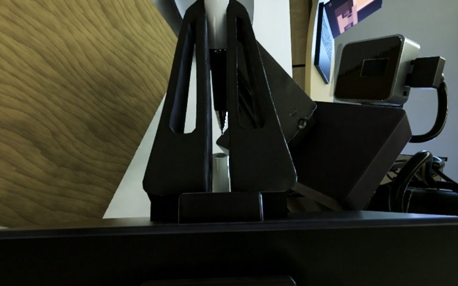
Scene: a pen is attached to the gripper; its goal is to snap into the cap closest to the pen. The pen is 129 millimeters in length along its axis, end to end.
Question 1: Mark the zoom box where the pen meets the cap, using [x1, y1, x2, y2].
[150, 60, 270, 180]
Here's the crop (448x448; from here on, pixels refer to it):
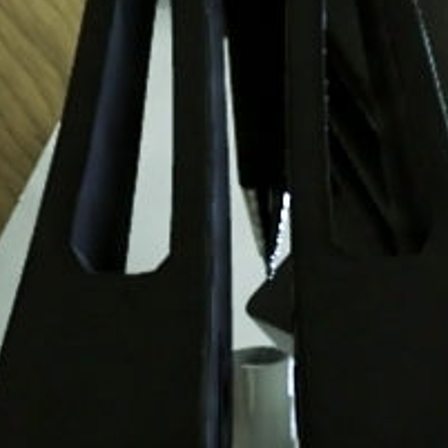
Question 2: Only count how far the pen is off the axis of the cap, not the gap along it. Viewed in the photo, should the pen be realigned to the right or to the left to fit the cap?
Left
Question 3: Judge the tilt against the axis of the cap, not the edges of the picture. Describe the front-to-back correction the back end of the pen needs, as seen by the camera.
Leaning away from the camera
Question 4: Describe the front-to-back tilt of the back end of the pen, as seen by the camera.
Leaning toward the camera
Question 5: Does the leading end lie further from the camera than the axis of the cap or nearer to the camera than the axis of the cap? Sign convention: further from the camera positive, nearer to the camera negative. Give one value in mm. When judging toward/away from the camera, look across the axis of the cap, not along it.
-8.5
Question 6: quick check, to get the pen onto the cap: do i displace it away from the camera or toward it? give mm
away from the camera, 8.5 mm
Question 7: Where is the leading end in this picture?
(269, 282)
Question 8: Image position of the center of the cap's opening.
(258, 356)
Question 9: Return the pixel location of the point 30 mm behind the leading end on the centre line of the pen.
(258, 28)
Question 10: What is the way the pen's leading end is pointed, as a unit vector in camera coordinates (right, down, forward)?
[0.03, 0.91, 0.42]
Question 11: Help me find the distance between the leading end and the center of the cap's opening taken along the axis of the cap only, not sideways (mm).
12.2 mm
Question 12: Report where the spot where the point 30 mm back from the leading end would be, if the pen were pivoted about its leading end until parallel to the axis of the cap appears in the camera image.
(257, 26)
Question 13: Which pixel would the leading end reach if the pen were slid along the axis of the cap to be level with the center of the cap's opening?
(273, 376)
